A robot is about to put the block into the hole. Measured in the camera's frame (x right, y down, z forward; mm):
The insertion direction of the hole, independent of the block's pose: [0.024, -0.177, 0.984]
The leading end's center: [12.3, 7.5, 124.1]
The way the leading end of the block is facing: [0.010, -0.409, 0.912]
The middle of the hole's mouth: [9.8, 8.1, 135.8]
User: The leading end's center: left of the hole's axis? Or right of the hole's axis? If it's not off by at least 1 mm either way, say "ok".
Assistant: Right
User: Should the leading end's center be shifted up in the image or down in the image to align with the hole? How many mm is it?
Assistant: Down, 2.7 mm
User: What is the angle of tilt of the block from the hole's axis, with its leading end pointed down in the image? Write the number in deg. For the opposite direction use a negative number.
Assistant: -14
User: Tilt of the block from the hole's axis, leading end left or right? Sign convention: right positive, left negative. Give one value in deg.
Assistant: -1
